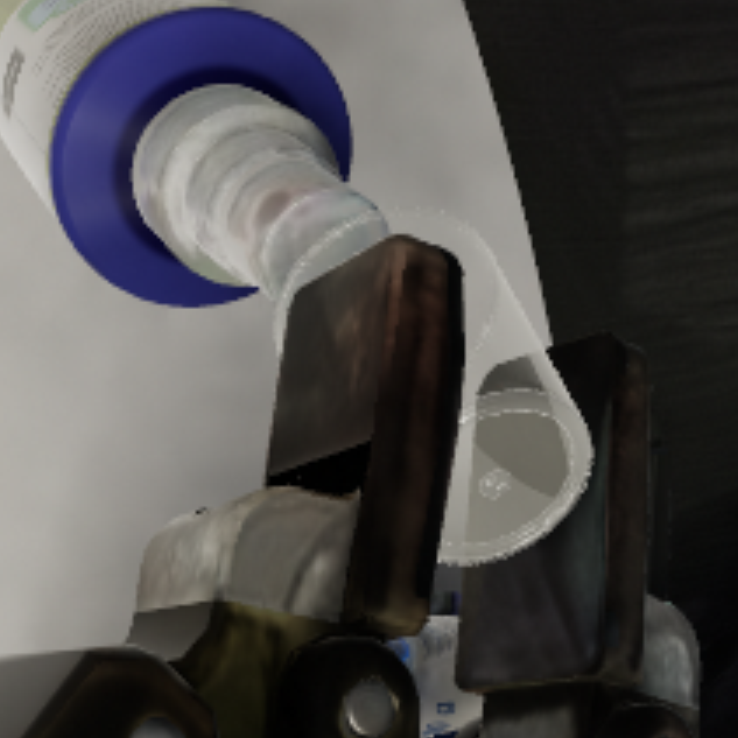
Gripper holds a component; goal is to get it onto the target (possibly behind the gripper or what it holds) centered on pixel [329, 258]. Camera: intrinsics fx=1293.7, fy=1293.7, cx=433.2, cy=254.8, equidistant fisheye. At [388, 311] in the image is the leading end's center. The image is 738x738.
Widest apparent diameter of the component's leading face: 236 px
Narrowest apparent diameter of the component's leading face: 189 px
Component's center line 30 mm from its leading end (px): [485, 467]
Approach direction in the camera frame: [-0.45, -0.29, 0.84]
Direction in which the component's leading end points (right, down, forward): [-0.34, -0.47, 0.81]
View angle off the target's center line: 29°
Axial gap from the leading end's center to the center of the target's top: 15.3 mm
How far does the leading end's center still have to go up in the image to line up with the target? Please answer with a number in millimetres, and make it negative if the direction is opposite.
1.9
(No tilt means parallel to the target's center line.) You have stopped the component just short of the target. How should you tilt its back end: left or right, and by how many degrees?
Right, 6°
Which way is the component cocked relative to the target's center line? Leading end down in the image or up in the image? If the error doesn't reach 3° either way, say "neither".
Up
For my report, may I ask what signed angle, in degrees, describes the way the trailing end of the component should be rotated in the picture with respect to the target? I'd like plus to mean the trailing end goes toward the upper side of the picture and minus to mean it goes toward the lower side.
+10°
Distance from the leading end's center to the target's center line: 2.2 mm
